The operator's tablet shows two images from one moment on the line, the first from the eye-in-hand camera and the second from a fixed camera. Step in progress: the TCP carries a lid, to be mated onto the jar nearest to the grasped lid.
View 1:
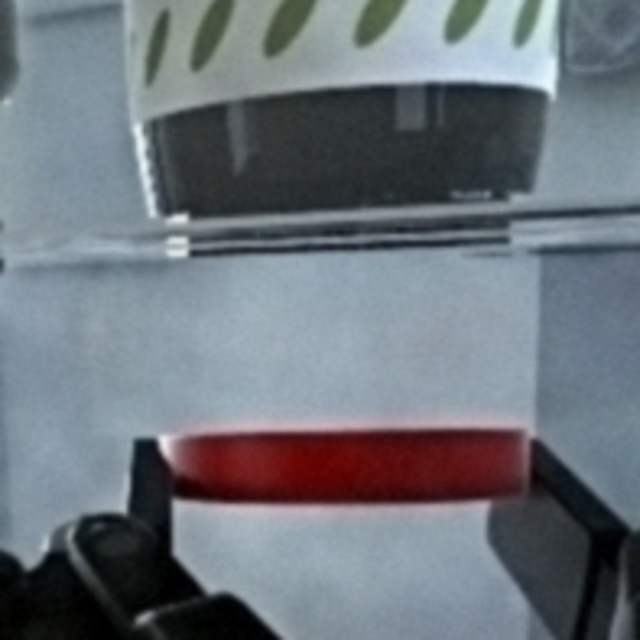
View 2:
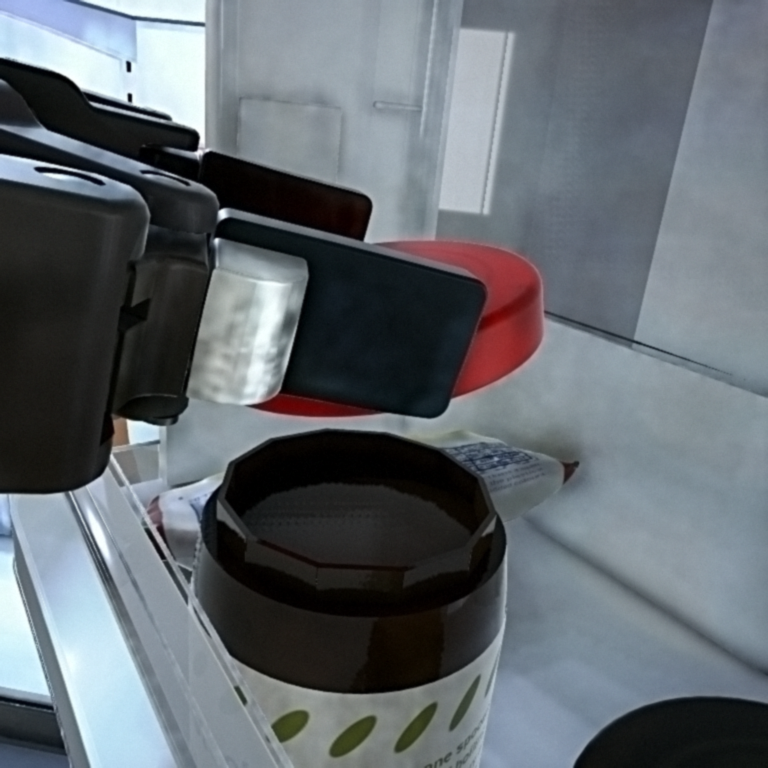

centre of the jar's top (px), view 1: x=333, y=251
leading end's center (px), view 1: x=335, y=433
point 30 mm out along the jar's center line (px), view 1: x=332, y=420
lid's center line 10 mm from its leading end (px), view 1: x=337, y=488
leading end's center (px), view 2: x=373, y=338
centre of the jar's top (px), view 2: x=358, y=486
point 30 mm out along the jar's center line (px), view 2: x=372, y=351
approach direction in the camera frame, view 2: [-0.10, 0.92, 0.37]
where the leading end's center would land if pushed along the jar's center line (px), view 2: x=358, y=485
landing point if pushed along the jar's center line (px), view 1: x=336, y=251
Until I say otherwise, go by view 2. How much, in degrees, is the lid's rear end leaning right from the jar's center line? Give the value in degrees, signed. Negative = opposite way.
-12.1
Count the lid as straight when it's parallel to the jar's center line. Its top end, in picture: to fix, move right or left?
right
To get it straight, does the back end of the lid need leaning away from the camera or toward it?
Away from the camera
